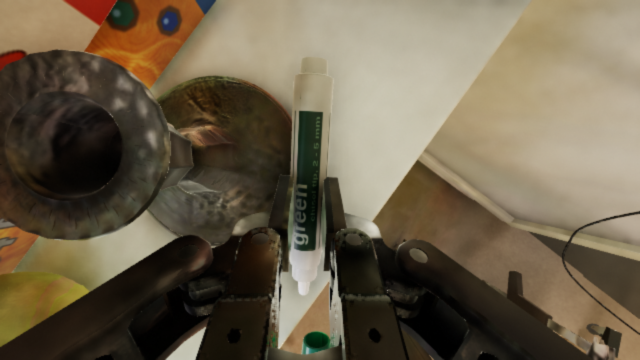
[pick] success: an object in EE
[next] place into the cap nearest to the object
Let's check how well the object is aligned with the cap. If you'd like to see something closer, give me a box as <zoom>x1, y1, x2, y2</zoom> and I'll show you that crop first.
<zoom>210, 200, 370, 360</zoom>
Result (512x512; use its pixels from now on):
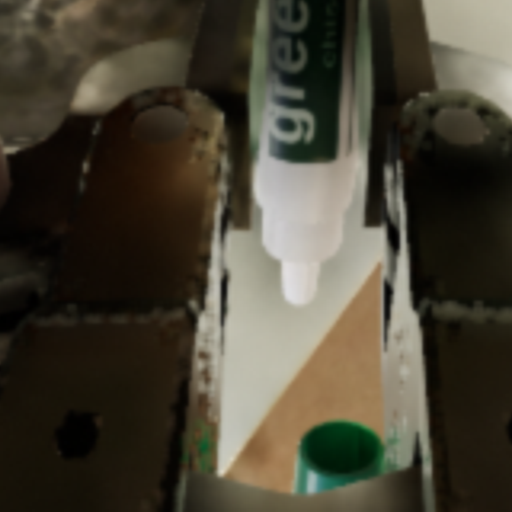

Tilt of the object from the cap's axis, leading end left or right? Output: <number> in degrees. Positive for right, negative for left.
-1

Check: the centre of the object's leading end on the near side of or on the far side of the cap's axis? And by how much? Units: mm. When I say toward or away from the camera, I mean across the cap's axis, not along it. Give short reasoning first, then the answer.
Leading end at (298, 304), cap at (341, 446)
Gap along the axis ≈ 28.0 mm
Pushed straight in, it lands at (292, 468)
Its miss has a component of 23.2 px to the near side
Scale that way ≈ 4.06 px/mm
Offset = 23.2 / 4.06 = 5.7 mm
Answer: near side, 5.7 mm

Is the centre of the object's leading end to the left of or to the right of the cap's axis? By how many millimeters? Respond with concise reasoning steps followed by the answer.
Leading end at (298, 304), cap at (341, 446)
Gap along the axis ≈ 28.0 mm
Pushed straight in, it lands at (292, 468)
Its miss has a component of 47.8 px left
Scale that way ≈ 5.86 px/mm
Offset = 47.8 / 5.86 = 8.2 mm
Answer: left, 8.2 mm

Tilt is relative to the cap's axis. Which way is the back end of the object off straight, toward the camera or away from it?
Toward the camera, by 12°.
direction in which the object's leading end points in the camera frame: [-0.06, 0.97, 0.24]
